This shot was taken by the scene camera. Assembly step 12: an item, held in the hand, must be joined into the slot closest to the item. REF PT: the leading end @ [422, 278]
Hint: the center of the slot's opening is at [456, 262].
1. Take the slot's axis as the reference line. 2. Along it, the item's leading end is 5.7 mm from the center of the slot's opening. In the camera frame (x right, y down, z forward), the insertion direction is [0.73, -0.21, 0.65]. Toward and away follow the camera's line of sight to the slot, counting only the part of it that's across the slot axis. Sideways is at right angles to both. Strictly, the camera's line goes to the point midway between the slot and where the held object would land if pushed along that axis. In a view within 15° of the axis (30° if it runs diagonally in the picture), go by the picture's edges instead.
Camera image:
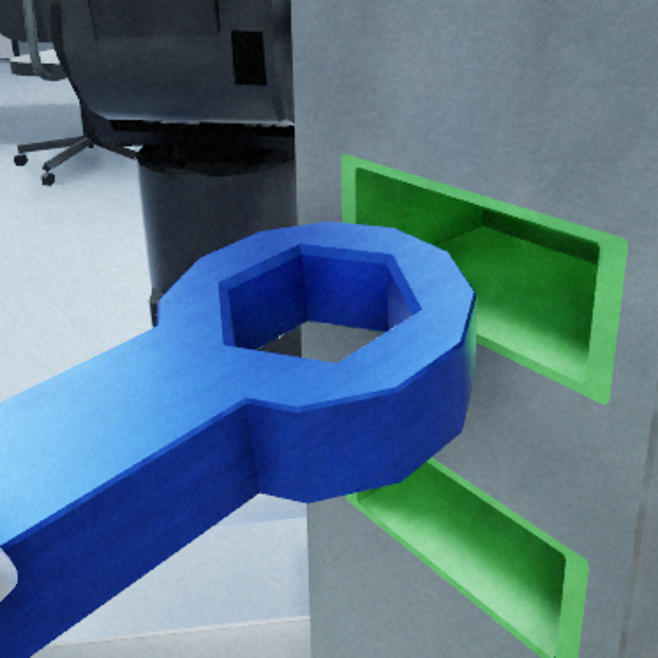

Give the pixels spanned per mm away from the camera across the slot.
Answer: 6.2
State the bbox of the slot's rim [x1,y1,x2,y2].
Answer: [355, 166, 600, 384]
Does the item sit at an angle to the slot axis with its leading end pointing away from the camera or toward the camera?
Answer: toward
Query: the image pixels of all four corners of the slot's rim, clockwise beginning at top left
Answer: [355, 166], [600, 243], [585, 384], [355, 275]
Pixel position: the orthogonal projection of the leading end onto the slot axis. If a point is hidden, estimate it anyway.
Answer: [422, 277]
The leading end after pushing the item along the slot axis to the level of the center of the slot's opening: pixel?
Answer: [455, 264]
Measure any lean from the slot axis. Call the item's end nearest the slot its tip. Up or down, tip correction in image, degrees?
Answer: Down 5°
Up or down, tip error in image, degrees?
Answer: Up 5°
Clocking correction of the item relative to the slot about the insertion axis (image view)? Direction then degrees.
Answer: CCW 3 deg
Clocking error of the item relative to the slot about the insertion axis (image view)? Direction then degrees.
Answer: CW 3 deg
